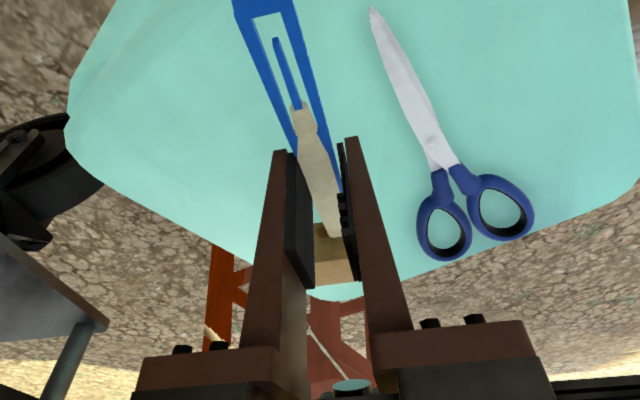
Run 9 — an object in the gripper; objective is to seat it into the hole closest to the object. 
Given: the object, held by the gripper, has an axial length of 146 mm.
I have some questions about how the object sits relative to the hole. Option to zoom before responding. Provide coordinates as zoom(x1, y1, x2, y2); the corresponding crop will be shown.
zoom(290, 170, 390, 270)
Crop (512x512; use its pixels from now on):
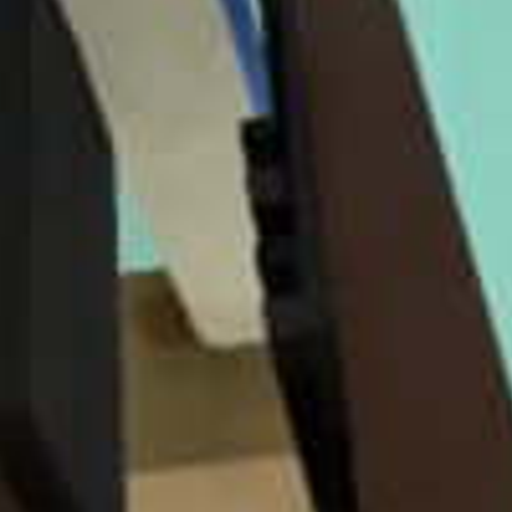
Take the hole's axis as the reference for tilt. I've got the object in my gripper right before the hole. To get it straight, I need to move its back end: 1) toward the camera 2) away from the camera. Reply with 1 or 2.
2
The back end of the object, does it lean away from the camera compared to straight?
No
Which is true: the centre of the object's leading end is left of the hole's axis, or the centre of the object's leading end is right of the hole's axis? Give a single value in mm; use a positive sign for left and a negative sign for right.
-6.3
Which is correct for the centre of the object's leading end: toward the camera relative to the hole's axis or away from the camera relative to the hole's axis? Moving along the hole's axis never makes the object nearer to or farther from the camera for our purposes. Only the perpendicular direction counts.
toward
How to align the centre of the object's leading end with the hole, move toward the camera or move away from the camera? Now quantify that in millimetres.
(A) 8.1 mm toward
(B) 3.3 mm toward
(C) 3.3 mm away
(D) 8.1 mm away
C
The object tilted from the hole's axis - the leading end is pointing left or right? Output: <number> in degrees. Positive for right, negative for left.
5
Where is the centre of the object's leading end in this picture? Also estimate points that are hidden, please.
[264, 325]
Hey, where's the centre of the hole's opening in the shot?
[199, 314]
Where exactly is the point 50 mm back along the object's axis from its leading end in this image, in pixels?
[182, 90]
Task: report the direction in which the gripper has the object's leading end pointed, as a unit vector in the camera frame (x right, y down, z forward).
[0.18, 0.43, 0.88]
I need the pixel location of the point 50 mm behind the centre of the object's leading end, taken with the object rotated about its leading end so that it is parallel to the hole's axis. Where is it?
[238, 31]
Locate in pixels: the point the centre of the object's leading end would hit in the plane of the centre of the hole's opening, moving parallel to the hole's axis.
[265, 336]
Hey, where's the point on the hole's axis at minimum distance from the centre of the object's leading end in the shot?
[197, 303]
